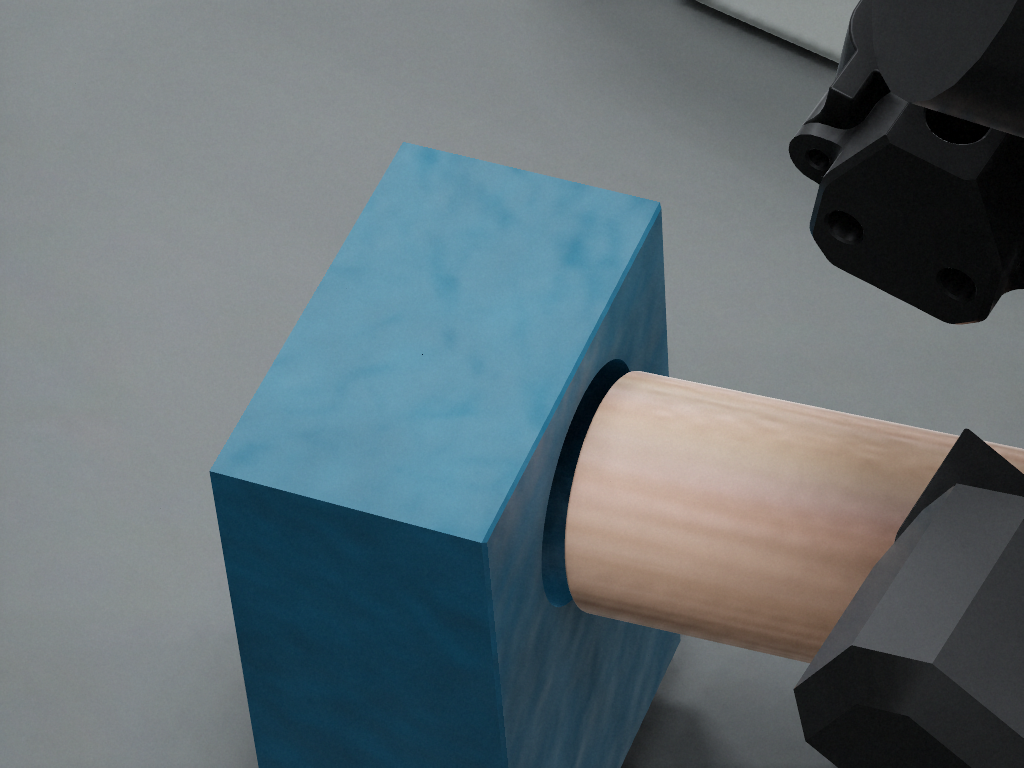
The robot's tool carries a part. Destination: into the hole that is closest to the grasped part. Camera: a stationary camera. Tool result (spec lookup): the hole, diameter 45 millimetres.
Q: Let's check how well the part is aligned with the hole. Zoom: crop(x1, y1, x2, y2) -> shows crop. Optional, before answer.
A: crop(454, 198, 1024, 768)
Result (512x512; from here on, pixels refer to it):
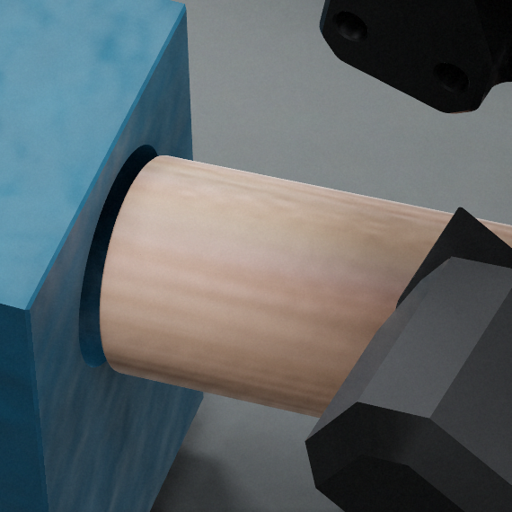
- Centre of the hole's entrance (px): (120, 256)
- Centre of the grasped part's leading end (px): (142, 263)
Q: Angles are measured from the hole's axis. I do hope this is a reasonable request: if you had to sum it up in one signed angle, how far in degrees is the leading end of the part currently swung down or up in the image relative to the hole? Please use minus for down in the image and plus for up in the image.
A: -2°
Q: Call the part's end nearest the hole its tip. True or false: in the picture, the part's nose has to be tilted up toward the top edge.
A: True
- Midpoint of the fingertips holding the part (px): (475, 350)
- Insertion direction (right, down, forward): [-0.93, -0.23, 0.29]
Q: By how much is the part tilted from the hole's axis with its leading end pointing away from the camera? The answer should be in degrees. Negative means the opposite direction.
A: 4
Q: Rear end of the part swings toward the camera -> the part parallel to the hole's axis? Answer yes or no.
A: No
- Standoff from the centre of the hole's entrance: 4.6 mm
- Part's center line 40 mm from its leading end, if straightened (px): (336, 313)
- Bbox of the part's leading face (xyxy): [98, 154, 183, 372]
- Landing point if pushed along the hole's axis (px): (120, 258)
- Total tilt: 5°
